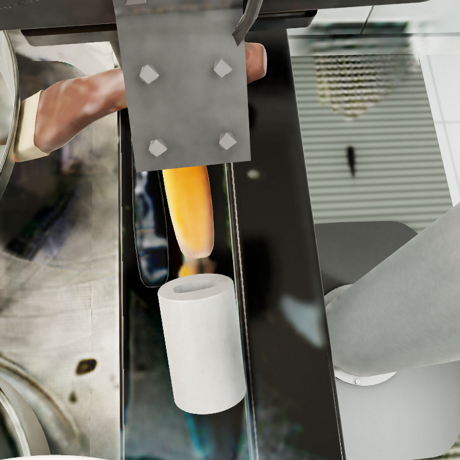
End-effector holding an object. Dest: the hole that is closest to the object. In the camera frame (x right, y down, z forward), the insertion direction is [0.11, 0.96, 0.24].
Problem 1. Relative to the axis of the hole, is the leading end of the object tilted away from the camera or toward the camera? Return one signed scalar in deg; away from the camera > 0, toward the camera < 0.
-13
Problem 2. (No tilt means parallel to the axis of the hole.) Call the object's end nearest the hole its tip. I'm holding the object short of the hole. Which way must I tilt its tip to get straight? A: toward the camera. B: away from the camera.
B
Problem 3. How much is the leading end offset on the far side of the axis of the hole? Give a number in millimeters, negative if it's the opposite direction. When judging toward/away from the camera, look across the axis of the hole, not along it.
1
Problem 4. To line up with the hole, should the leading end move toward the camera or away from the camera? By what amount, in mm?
Toward, 1 mm
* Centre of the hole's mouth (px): x=195, y=286
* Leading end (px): x=199, y=258
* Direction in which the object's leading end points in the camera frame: [0.17, 0.99, 0.01]
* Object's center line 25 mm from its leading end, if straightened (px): x=190, y=194
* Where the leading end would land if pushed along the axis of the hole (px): x=202, y=284
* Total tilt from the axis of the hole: 14 deg
